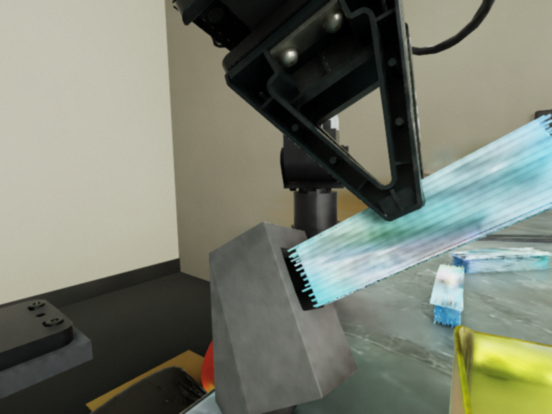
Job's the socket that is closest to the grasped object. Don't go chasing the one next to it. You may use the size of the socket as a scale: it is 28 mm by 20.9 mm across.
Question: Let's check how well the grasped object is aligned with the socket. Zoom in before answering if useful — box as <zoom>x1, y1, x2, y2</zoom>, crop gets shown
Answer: <zoom>210, 84, 540, 414</zoom>
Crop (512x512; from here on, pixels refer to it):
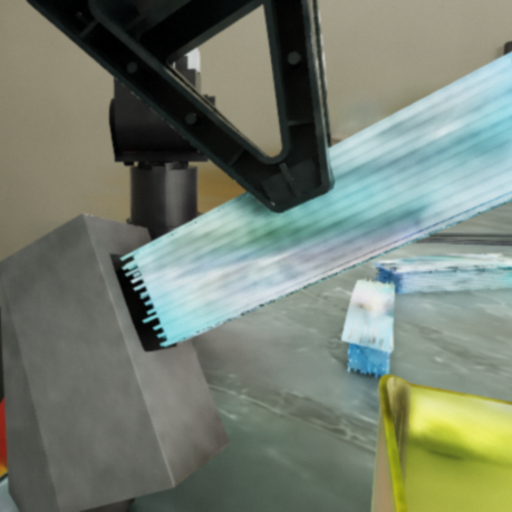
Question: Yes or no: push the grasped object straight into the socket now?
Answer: No. Twist the grasped object 2 degrees clockwise, as seen from its back end. Move the grasped object 3 mm away from the viewer. Then slide it straight in.
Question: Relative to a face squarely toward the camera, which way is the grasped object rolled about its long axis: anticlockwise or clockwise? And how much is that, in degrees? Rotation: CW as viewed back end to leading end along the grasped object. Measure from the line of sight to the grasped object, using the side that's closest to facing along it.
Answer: 8 degrees clockwise
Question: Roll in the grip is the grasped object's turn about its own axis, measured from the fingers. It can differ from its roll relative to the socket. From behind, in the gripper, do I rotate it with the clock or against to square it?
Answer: against
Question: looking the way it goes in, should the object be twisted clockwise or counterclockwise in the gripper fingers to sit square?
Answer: counterclockwise
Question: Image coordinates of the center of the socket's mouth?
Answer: (144, 300)
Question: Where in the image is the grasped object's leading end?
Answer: (149, 302)
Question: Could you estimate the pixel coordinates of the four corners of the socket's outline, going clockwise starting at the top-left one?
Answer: (108, 253), (144, 257), (177, 346), (143, 353)
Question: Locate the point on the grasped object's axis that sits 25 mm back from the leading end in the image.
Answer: (229, 264)
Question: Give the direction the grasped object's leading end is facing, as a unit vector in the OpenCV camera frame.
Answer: [-0.78, 0.48, 0.40]
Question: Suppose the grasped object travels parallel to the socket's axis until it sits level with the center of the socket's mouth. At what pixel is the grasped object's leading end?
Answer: (140, 306)
